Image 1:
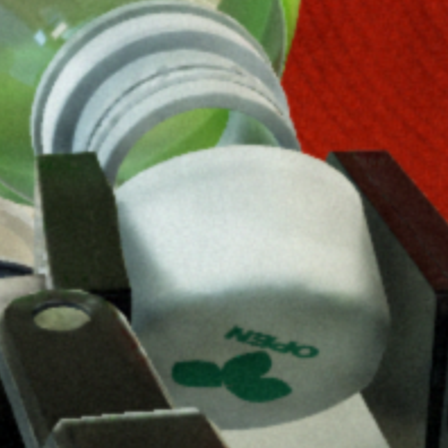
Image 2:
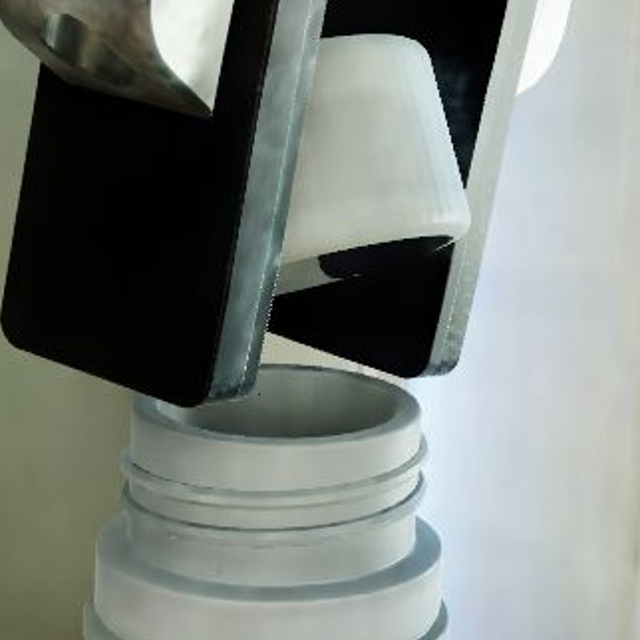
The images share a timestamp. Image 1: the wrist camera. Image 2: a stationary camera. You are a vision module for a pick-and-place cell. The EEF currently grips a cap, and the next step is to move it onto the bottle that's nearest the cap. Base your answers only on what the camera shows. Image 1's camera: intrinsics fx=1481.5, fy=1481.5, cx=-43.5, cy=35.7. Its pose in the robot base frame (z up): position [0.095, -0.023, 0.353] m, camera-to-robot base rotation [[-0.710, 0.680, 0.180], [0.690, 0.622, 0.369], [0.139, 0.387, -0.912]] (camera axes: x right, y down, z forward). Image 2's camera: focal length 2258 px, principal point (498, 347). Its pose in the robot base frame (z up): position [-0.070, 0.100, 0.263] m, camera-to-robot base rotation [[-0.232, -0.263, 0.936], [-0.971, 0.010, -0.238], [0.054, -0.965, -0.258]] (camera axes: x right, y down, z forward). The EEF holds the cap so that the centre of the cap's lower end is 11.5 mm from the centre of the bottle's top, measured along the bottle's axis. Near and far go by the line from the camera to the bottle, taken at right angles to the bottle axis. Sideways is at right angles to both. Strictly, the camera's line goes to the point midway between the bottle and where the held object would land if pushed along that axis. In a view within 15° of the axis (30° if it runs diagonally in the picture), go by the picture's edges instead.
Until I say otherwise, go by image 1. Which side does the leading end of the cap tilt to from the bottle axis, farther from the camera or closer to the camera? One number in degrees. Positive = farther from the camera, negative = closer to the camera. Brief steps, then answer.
Leading end at (224, 226)
10 mm back along its center line: (238, 303)
If it were straight, that would be at (253, 275)
The difference has a component of 22.8 px farther from the camera
At about 7.85 px/mm, that's 22.8 / 7.85 = 2.9 mm
Its back end leans asin(2.9 / 10) = 17° that way, so its leading end points closer to the camera
=> -17
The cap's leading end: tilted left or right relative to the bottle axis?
right
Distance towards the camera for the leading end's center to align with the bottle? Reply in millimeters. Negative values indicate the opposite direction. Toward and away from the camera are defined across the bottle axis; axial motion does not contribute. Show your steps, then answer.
Image 1: leading end at (224, 226), bottle at (201, 189)
Image 2: leading end at (305, 274), bottle at (277, 400)
Let g be the gap along the axis, d the offset away from image 1's camera, and s the offset to the right in image 1
s ≈ 0.1 mm
In image 1 it looks 4.6 mm out along the axis: 0.55 g + 0.83 d = 4.6
In image 2 it looks 11.0 mm out along the axis: 0.96 g + 0.03 d - 0.28 s = 11.0
Solving: g = 11.6 mm, d = -2.1 mm
=> -2.1
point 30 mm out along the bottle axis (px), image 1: (289, 336)
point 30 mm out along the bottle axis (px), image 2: (287, 57)
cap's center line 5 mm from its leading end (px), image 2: (291, 217)
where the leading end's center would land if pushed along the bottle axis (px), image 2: (301, 402)
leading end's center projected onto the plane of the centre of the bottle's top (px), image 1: (194, 176)
